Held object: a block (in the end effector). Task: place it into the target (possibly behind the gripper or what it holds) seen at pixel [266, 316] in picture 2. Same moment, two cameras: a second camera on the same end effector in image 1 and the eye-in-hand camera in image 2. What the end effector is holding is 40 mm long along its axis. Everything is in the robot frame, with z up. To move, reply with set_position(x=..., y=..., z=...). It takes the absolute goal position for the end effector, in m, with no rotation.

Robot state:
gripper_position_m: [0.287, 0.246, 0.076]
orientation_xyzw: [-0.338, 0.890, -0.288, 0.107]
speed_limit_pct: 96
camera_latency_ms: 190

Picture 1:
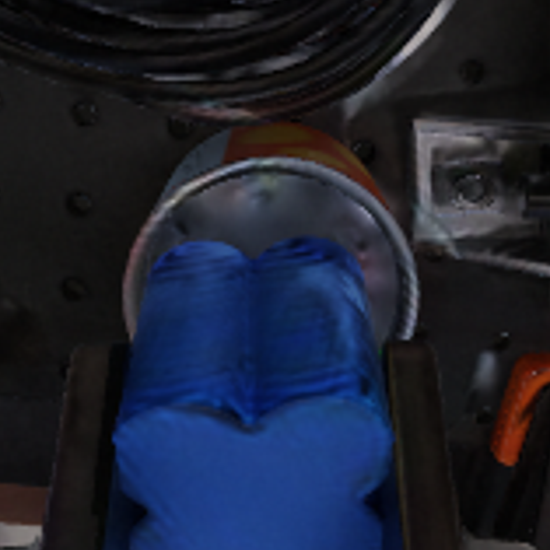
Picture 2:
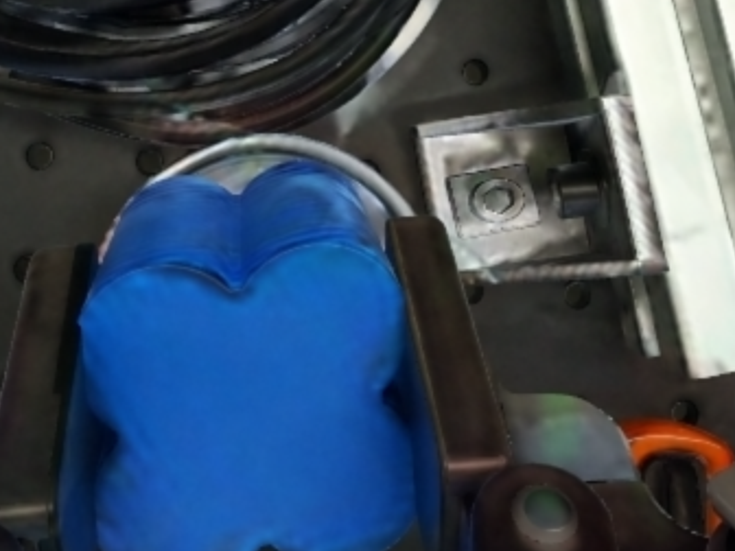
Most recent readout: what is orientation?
[-0.338, 0.890, -0.288, 0.107]
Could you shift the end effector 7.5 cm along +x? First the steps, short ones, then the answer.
Now at [0.287, 0.246, 0.076]
Move by [0.075, 0.000, 0.000]
x: 0.287 + 0.075 = 0.362
y: 0.246 + 0.000 = 0.246
z: 0.076 + 0.000 = 0.076
Final answer: set_position(x=0.362, y=0.246, z=0.076)
